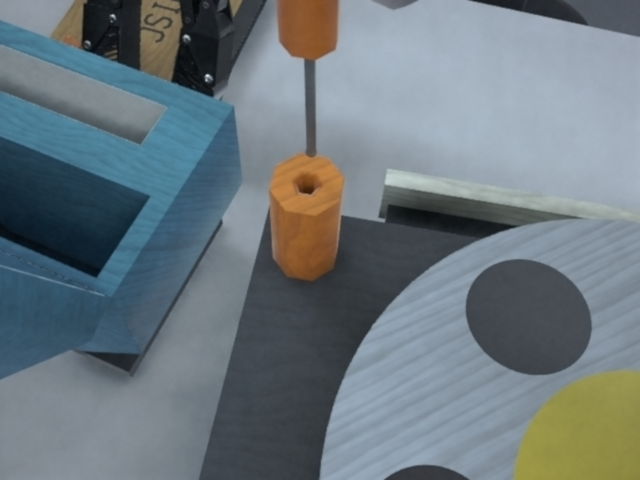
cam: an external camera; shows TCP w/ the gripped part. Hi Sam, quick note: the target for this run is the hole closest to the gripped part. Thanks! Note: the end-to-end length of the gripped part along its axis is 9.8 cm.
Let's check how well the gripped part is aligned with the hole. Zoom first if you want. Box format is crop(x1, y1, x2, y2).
crop(220, 80, 380, 240)
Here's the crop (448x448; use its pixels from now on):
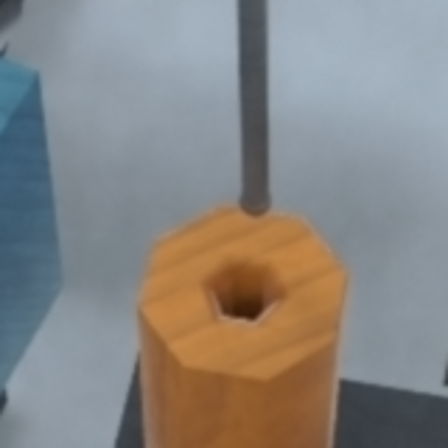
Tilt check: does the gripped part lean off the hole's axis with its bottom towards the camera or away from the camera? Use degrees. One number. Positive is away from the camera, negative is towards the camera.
1
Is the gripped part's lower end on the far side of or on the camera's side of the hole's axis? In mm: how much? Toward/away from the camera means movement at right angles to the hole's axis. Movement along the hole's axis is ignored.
far side, 5.9 mm
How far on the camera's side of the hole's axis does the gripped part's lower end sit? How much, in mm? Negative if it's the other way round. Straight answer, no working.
-5.9
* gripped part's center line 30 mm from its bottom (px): (252, 25)
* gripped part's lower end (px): (255, 210)
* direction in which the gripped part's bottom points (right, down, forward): [0.00, 0.48, 0.88]
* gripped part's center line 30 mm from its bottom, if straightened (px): (261, 23)
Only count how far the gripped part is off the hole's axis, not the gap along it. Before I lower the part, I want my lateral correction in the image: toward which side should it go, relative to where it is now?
The left.
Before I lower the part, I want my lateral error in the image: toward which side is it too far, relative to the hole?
The right.
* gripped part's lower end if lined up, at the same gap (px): (244, 255)
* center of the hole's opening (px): (243, 289)
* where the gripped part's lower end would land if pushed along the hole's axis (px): (254, 245)
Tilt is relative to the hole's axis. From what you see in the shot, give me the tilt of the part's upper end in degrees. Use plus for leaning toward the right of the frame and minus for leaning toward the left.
-2°
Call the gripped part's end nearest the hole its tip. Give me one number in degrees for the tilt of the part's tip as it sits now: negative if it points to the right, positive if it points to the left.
-2°
